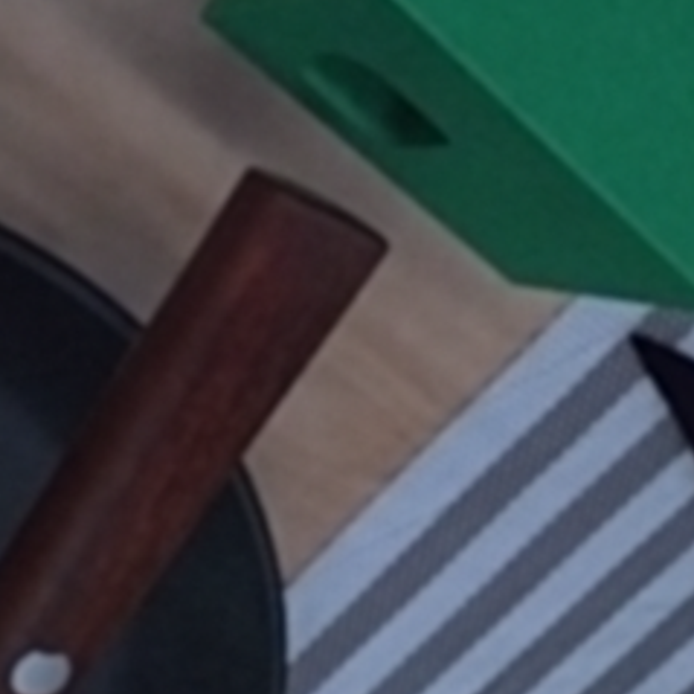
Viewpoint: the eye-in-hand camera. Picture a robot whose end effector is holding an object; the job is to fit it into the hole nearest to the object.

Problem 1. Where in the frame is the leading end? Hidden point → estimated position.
[320, 195]

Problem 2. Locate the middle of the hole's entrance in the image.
[368, 102]

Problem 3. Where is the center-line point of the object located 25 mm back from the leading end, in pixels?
[193, 385]

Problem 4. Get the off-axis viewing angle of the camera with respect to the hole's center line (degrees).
66

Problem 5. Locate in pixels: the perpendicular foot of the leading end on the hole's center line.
[317, 195]

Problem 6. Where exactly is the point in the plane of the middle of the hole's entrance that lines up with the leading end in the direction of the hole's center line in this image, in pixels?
[371, 101]

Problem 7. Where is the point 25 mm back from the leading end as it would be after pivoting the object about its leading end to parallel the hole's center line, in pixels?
[208, 401]

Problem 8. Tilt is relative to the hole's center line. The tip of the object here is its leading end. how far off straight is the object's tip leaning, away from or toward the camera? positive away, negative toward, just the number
-20°

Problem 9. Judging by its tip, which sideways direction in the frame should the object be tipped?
Left

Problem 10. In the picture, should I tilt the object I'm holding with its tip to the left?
Yes
